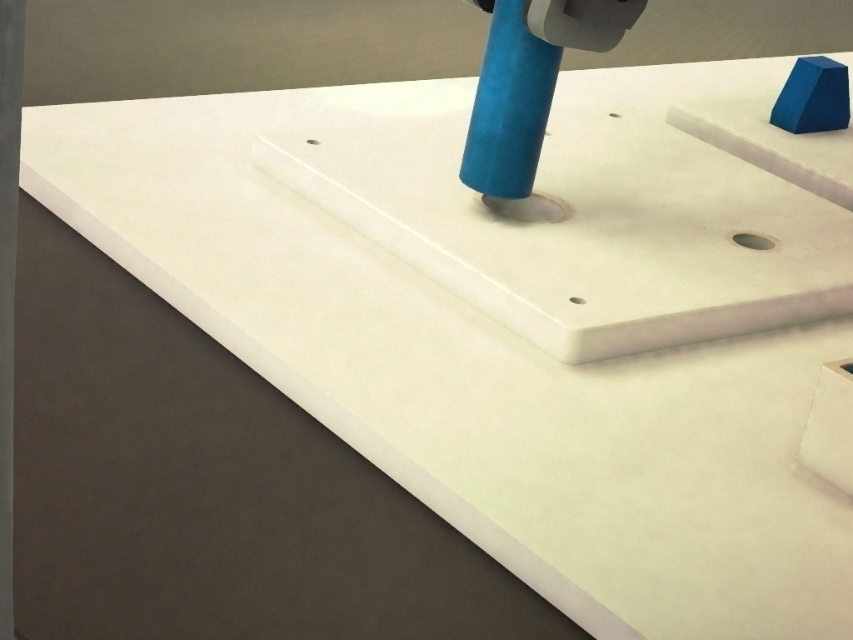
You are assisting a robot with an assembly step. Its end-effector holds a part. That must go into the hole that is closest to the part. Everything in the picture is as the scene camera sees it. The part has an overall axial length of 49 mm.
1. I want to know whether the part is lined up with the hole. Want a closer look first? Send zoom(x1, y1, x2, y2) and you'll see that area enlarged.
zoom(350, 40, 640, 330)
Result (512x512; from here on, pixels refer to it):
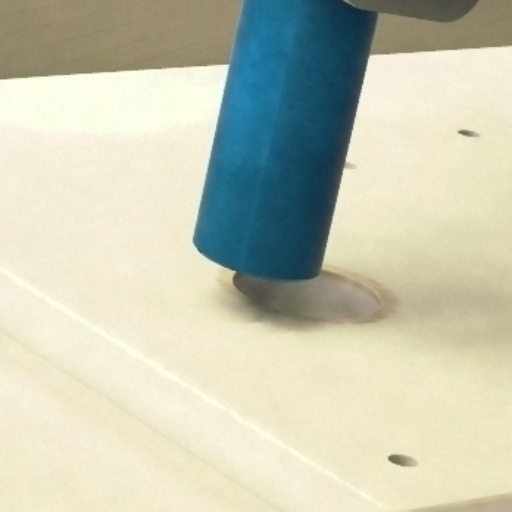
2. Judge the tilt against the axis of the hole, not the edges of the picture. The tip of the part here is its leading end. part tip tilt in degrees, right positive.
-2.7
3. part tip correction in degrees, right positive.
2.7
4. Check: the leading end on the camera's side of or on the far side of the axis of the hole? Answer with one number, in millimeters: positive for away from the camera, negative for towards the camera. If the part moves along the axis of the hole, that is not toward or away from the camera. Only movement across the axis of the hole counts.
-9.6
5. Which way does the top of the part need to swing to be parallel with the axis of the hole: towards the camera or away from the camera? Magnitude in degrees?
Towards, 3.6°
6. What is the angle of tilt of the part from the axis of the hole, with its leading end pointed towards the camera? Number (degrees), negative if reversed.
3.6
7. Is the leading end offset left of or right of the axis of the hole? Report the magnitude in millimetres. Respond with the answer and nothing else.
Left, 6.7 mm
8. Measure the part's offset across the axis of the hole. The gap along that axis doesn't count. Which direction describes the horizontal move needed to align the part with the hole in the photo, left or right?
Right
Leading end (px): (255, 261)
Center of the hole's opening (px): (307, 289)
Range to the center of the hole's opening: 41.3 cm
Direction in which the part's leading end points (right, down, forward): [-0.20, 0.92, 0.33]
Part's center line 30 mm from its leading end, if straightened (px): (297, 13)
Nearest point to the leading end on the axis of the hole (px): (315, 245)
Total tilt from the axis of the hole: 4.5°
